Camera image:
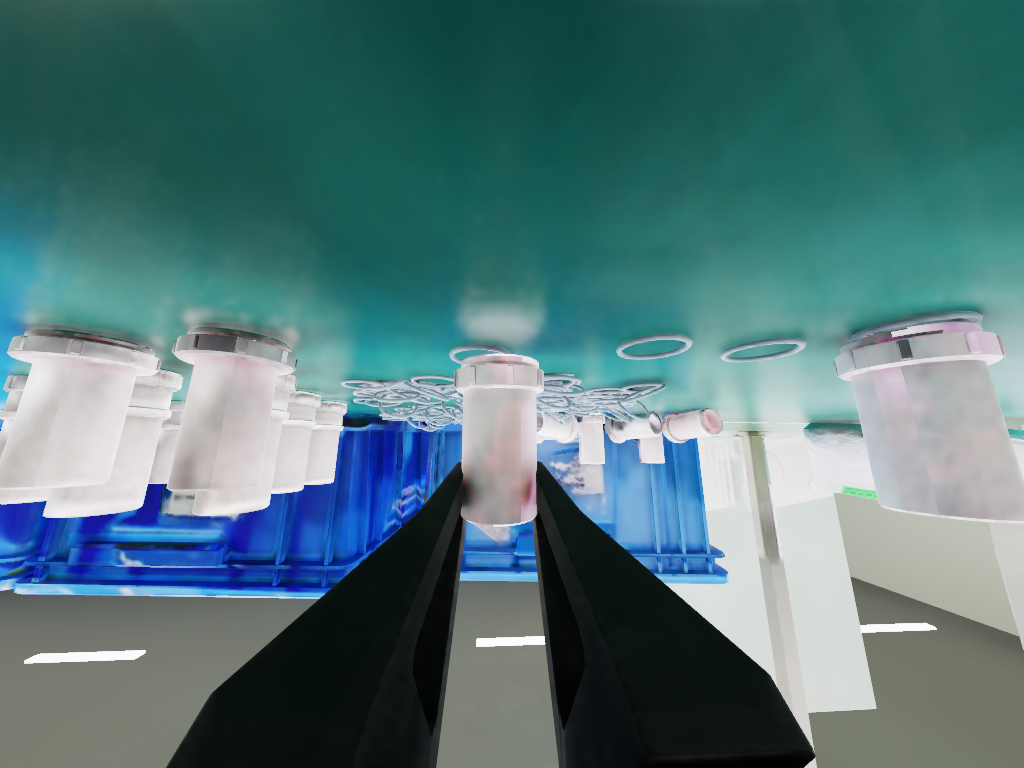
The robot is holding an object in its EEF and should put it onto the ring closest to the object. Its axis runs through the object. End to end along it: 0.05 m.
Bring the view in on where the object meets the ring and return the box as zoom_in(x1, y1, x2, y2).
zoom_in(370, 230, 690, 550)
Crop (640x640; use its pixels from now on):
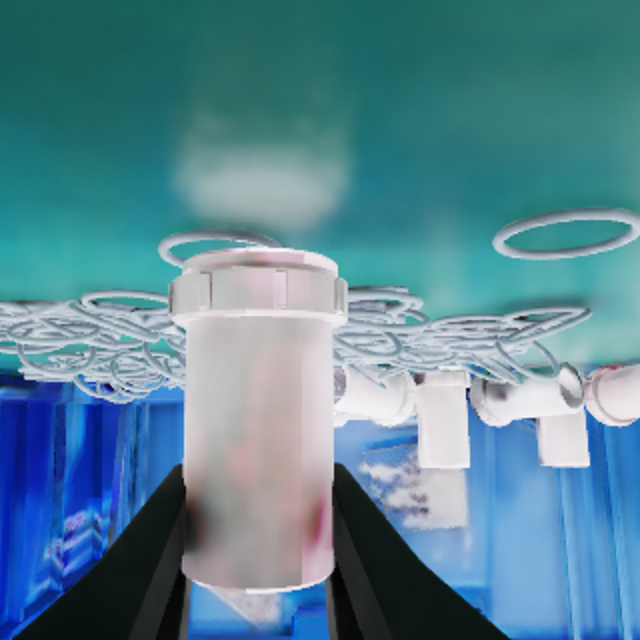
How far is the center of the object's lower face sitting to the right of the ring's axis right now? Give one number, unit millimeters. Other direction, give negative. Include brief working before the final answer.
Leading end at [260, 264], ring at [221, 257]
Gap along the axis ≈ 4.6 mm
Pushed straight on, it lands at [260, 238]
Its miss has a component of 39.0 px to the right
Scale that way ≈ 5.47 px/mm
Offset = 39.0 / 5.47 = 7.1 mm
Answer: 7.1
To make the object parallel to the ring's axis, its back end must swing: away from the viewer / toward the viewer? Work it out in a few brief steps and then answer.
Leading end at [260, 264]
50 mm back along its center line: [258, 566]
If it were straight, that would be at [256, 572]
The difference has a component of 5.1 px away from the viewer
At about 1.36 px/mm, that's 5.1 / 1.36 = 3.7 mm
Its back end leans asin(3.7 / 50) = 4° that way, so its leading end points toward the viewer
Answer: toward
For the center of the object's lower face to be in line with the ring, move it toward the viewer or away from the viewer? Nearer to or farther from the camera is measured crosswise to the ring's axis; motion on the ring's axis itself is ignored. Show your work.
Leading end at [260, 264], ring at [221, 257]
Gap along the axis ≈ 4.6 mm
Pushed straight on, it lands at [260, 238]
Its miss has a component of 19.1 px toward the viewer
Scale that way ≈ 1.63 px/mm
Offset = 19.1 / 1.63 = 11.7 mm
Answer: away
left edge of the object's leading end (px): [182, 262]
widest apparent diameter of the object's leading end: 155 px
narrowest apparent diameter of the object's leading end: 32 px
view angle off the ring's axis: 74 deg
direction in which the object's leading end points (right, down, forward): [0.00, -0.99, 0.13]
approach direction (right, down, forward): [0.00, -0.98, 0.20]
